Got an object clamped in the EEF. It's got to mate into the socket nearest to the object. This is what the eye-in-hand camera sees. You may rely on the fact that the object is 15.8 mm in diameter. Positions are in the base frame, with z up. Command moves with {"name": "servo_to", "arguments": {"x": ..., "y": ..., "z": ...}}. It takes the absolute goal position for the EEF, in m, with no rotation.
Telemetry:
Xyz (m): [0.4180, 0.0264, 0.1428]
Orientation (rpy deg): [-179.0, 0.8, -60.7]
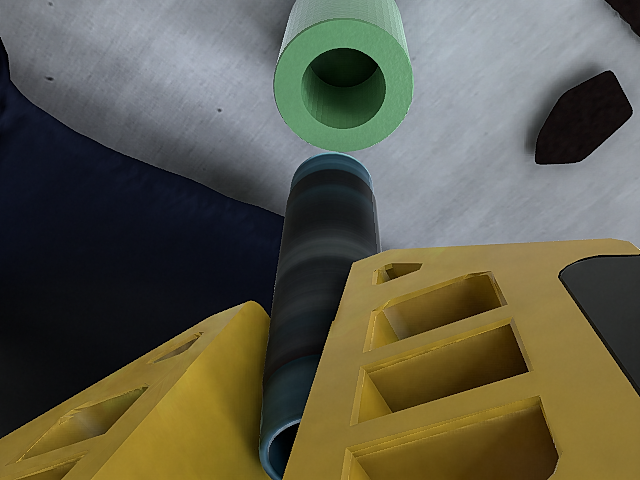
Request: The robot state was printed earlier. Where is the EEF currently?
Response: [0.4180, 0.0264, 0.1428]

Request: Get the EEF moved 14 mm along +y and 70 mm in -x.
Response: {"name": "servo_to", "arguments": {"x": 0.3480, "y": 0.0404, "z": 0.1428}}
